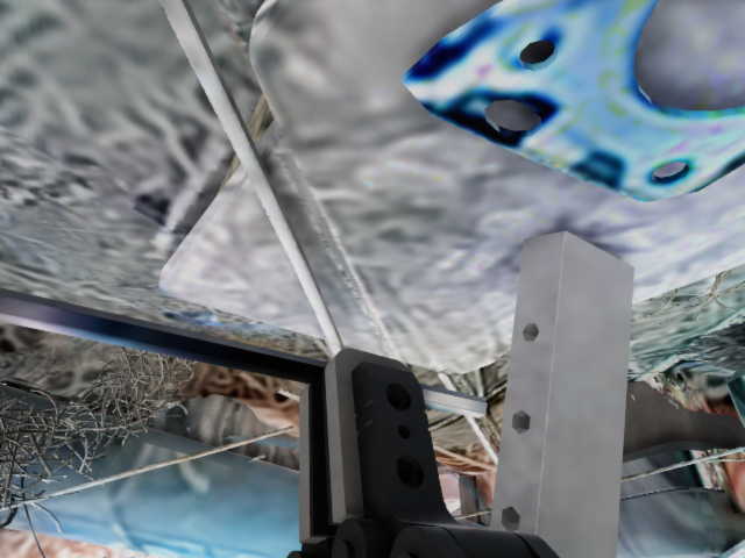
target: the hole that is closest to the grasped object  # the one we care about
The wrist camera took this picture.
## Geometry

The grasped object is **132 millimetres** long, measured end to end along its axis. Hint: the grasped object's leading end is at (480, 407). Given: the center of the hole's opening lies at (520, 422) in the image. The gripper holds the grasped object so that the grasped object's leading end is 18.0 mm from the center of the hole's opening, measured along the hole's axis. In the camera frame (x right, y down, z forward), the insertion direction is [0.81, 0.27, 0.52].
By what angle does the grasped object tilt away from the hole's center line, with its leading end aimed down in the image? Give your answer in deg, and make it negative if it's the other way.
0.6
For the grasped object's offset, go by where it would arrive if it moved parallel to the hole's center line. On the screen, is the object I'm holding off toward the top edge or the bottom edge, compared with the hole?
top
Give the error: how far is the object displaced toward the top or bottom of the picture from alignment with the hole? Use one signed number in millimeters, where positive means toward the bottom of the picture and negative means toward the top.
-1.8 mm
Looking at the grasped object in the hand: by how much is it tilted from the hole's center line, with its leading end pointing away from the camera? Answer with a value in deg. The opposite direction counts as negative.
-4.4
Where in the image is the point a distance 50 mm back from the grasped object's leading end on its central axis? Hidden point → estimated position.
(326, 374)
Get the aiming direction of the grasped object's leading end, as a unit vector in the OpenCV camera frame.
[0.85, 0.28, 0.45]
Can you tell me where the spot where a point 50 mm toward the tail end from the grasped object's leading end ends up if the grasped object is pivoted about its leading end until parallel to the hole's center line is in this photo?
(333, 378)
